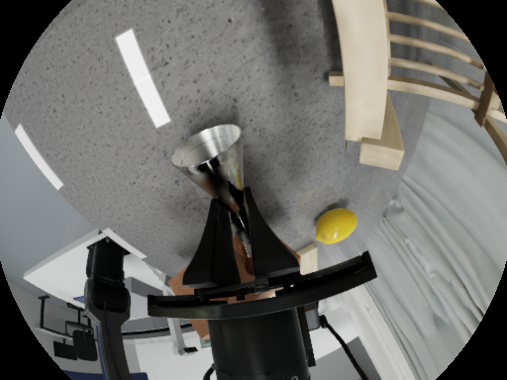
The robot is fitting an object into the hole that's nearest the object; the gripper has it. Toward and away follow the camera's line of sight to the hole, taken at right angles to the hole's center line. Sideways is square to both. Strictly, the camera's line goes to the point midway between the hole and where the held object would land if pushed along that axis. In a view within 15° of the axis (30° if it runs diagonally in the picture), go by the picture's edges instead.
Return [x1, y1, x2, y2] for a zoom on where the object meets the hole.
[150, 80, 360, 290]
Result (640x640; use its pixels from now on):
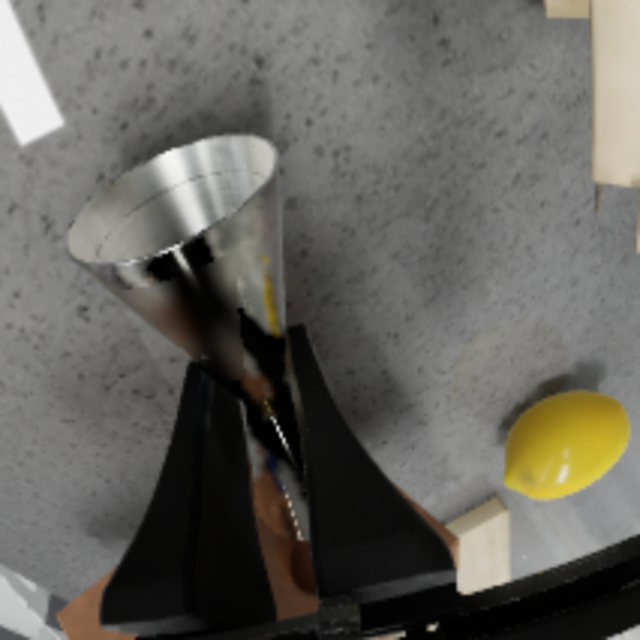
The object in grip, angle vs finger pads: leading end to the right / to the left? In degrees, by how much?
Left, 1°
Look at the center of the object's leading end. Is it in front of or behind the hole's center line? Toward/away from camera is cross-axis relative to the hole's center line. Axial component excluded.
Behind
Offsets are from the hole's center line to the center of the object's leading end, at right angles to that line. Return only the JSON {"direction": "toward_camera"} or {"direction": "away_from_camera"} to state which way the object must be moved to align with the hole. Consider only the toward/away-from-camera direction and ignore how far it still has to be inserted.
{"direction": "toward_camera"}
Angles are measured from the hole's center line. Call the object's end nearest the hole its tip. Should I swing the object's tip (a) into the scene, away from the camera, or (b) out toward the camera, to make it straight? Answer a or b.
a
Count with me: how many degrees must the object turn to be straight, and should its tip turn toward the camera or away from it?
5 degrees, away from the camera.
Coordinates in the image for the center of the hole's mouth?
(330, 542)
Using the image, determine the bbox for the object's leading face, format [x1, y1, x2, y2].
[256, 434, 375, 541]
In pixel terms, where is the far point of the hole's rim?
(306, 499)
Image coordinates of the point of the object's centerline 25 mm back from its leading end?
(293, 444)
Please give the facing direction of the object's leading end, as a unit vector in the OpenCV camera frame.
[0.26, 0.70, 0.67]
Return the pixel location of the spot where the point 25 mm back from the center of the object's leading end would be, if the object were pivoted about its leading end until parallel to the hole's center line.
(295, 449)
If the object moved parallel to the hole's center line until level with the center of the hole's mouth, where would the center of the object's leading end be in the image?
(333, 521)
